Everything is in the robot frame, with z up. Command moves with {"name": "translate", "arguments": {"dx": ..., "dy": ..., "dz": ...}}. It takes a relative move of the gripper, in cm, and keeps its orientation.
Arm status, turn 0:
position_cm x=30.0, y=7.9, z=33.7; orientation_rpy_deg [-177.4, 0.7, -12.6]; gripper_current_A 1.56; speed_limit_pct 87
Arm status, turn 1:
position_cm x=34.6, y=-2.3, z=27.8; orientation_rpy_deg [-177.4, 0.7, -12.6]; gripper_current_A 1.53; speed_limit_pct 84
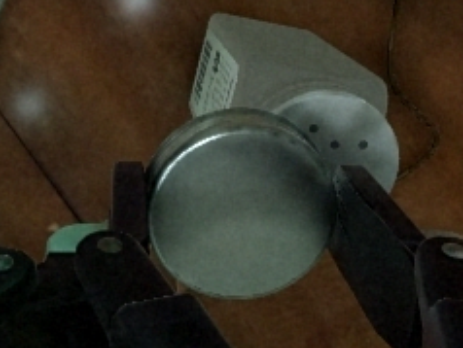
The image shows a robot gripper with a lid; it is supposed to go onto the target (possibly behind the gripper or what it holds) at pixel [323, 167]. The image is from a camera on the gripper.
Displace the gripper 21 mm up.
{"name": "translate", "arguments": {"dx": 0.0, "dy": 0.0, "dz": 2.1}}
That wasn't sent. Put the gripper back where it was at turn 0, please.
{"name": "translate", "arguments": {"dx": -4.6, "dy": 10.2, "dz": 5.9}}
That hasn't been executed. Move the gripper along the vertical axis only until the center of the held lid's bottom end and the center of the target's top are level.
{"name": "translate", "arguments": {"dx": 0.0, "dy": 0.0, "dz": -1.5}}
